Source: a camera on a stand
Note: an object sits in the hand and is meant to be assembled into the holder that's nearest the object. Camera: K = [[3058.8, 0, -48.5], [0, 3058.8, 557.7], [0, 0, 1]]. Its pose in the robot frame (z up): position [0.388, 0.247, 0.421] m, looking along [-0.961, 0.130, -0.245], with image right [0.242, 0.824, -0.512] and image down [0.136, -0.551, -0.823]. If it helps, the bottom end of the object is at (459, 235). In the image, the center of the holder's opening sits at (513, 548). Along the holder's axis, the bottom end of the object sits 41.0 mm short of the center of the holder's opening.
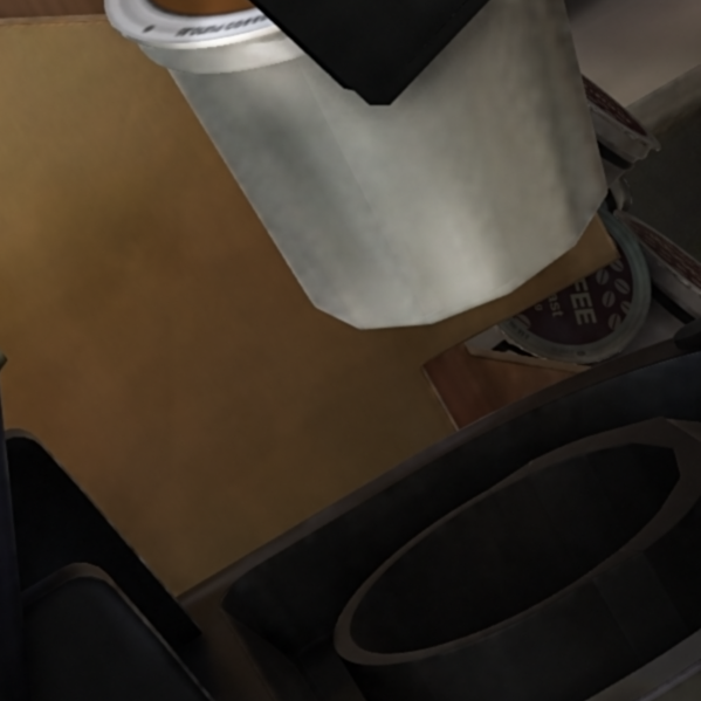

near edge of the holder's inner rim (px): (542, 606)
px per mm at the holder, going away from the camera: 2.7
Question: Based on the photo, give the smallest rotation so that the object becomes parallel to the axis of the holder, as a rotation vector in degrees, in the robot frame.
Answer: [0, -15, 0]
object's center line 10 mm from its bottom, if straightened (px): (418, 162)
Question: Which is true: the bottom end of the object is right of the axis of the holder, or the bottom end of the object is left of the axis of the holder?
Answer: right
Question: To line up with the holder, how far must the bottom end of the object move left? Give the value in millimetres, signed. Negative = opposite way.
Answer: +12.5
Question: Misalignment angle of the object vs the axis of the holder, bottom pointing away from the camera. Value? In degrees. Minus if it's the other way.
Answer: +14
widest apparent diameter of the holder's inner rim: 369 px
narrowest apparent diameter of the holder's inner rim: 121 px
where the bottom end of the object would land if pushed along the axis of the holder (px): (620, 526)
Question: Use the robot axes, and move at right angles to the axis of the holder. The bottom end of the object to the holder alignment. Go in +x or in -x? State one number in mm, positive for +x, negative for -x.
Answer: -14.6
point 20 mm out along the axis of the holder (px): (437, 413)
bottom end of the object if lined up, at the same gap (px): (355, 268)
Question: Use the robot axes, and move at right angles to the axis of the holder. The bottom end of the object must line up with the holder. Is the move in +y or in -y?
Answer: -y
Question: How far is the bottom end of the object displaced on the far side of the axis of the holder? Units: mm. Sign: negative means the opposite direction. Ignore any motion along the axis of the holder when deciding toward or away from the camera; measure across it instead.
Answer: -11.3
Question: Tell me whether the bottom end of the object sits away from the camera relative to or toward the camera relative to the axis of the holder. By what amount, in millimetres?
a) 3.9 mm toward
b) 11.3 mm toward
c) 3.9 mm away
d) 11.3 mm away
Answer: b
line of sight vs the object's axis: 62°
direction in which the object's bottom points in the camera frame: [0.44, 0.76, 0.49]
